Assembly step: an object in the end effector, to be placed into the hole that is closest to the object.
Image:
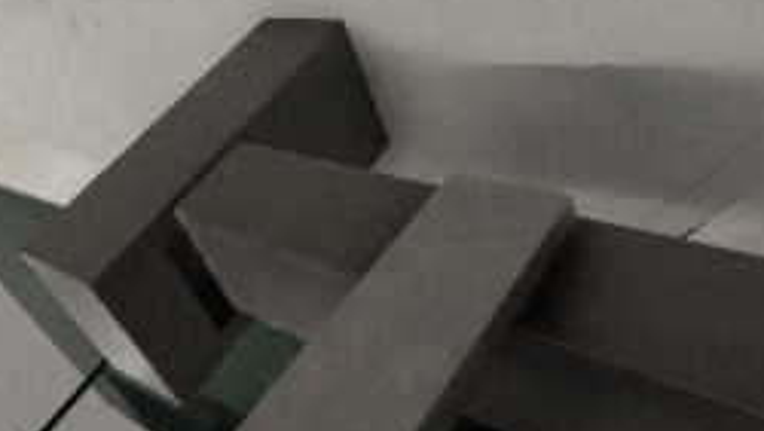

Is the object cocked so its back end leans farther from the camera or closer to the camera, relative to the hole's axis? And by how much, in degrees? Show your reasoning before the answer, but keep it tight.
Leading end at [235, 225]
50 mm back along its center line: [398, 281]
If it were straight, that would be at [402, 276]
The difference has a component of 3.3 px closer to the camera
At about 2.58 px/mm, that's 3.3 / 2.58 = 1.3 mm
Its back end leans asin(1.3 / 50) = 1° that way, so its leading end points farther from the camera
Answer: closer, 1 degree

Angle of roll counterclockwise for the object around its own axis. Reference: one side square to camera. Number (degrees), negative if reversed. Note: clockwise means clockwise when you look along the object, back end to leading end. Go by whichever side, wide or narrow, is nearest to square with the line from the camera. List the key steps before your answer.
Across its leading end, its midline runs from [202, 261] to [266, 192]
Square to the camera, that would run from [219, 273] to [251, 178]
So it's rolled about 32° clockwise
Answer: -32

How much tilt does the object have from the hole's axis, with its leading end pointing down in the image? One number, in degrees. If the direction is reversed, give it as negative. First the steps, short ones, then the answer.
Leading end at [235, 225]
50 mm back along its center line: [398, 281]
If it were straight, that would be at [402, 276]
The difference has a component of 6.0 px down in the image
At about 4.95 px/mm, that's 6.0 / 4.95 = 1.2 mm
Its back end leans asin(1.2 / 50) = 1° that way, so its leading end points up in the image
Answer: -1

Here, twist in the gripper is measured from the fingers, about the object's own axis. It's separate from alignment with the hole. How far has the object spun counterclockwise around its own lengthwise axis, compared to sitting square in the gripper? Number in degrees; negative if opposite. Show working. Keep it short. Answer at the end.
Across its leading end, its midline runs from [202, 261] to [266, 192]
Square in the fingers, that would run from [202, 260] to [266, 193]
So it's rolled about 1° counterclockwise
Answer: 1

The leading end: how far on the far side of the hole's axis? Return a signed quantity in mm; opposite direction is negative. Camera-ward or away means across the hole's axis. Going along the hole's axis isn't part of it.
-22.2

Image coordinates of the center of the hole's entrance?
[221, 260]

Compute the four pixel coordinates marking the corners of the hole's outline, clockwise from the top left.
[223, 184], [271, 269], [220, 333], [164, 249]

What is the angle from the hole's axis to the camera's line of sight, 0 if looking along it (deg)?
46 degrees

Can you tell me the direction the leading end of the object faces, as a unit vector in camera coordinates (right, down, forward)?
[-0.70, -0.13, 0.71]

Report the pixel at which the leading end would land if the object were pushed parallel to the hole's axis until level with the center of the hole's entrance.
[179, 208]
